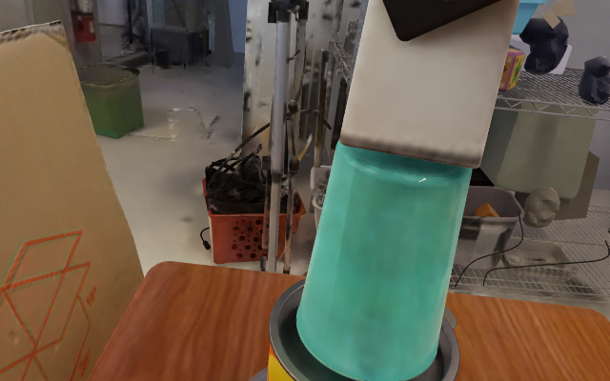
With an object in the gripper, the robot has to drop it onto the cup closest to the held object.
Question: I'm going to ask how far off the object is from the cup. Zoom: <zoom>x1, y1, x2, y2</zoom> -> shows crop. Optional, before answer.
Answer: <zoom>290, 0, 560, 270</zoom>
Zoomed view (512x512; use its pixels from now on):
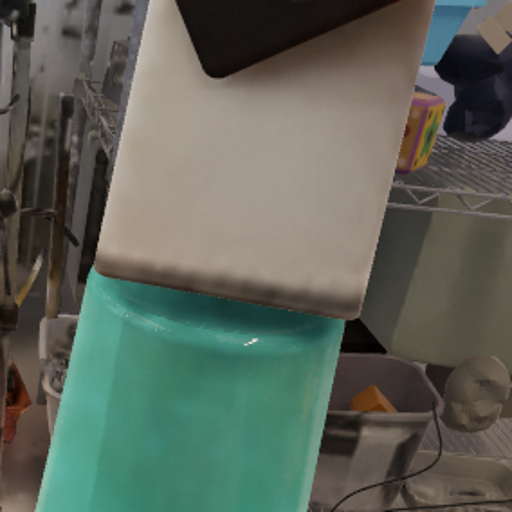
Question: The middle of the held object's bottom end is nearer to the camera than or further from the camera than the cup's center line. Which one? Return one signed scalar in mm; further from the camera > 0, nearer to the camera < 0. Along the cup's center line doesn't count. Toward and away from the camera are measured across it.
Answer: +0.4
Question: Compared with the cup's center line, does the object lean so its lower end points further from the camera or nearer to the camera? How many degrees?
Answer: further, 1.0°
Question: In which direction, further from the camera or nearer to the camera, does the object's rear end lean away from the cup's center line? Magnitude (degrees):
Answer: nearer, 1.0°
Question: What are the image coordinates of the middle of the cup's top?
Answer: (216, 284)
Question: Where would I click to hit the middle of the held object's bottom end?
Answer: (224, 253)
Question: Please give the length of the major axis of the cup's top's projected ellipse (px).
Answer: 258 px
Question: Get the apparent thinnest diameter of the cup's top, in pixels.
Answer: 91 px
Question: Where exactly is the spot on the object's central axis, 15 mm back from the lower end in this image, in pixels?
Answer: (246, 153)
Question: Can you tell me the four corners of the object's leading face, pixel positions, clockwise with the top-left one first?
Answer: (120, 198), (333, 234), (360, 325), (90, 276)
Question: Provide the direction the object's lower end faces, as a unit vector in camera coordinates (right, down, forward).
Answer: [-0.11, 0.87, 0.48]
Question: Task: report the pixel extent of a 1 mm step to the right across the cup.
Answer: 6.8
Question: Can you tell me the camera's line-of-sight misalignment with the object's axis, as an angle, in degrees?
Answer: 70.2°
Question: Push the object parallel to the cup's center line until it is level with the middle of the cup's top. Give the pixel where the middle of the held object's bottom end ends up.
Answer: (217, 283)
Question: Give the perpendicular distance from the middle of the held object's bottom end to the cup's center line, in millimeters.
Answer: 0.4 mm
